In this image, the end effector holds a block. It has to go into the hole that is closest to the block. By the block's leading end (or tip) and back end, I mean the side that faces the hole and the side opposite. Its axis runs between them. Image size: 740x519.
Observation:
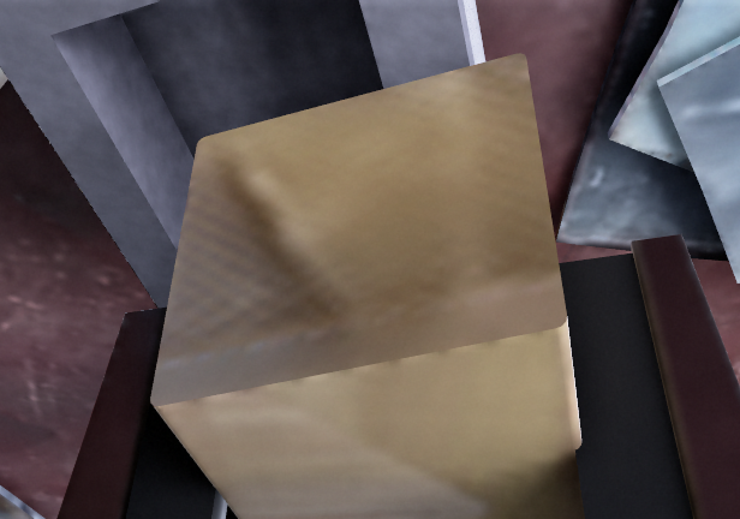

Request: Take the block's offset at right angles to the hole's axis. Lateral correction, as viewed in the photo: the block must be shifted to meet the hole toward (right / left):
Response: Left

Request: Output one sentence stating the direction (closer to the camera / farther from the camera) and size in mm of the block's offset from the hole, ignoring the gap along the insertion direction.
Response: The block is 2 mm closer to the camera.

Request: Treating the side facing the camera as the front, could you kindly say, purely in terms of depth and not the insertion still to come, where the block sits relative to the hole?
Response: In front of it

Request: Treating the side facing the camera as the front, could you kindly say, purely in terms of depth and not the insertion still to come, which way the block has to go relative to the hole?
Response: Toward the back
